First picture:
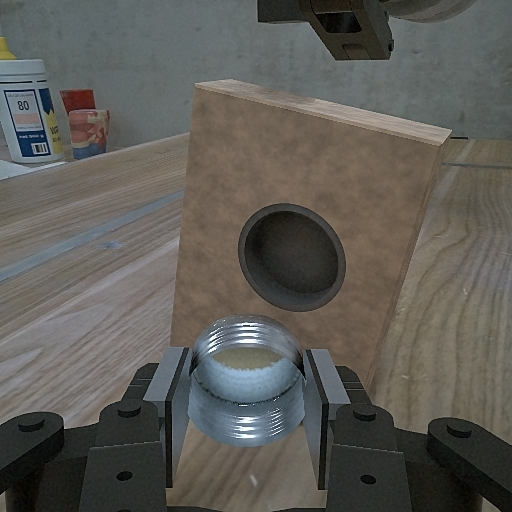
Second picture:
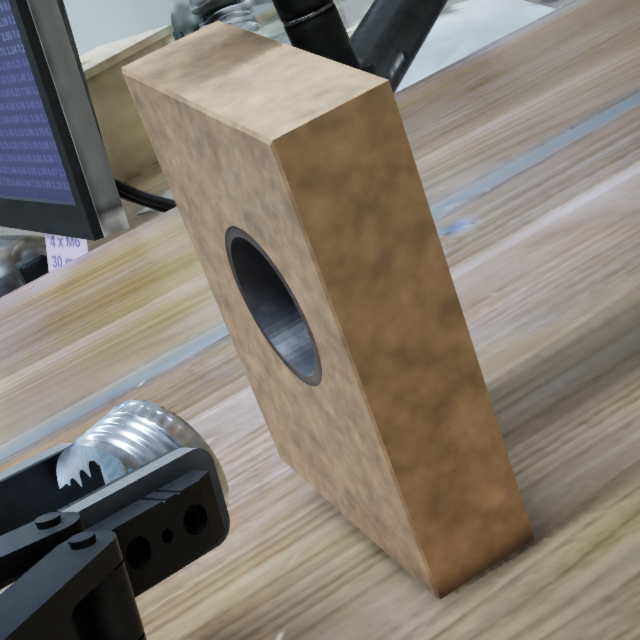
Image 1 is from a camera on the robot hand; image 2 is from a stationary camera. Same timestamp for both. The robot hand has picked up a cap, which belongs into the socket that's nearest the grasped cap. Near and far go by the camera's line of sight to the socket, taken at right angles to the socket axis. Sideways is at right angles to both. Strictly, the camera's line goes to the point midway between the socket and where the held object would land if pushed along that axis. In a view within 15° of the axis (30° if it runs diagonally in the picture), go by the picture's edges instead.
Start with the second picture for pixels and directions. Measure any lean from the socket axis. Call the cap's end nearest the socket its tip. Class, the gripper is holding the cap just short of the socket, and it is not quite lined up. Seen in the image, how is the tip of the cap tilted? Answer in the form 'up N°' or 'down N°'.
up 10.5°
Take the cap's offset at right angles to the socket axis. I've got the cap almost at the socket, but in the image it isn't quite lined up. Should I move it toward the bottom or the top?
top
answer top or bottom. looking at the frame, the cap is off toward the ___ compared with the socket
bottom
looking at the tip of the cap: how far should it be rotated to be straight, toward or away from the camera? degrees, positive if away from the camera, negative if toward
-24.0°
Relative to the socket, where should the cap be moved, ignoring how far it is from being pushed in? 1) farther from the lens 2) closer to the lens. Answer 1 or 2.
2
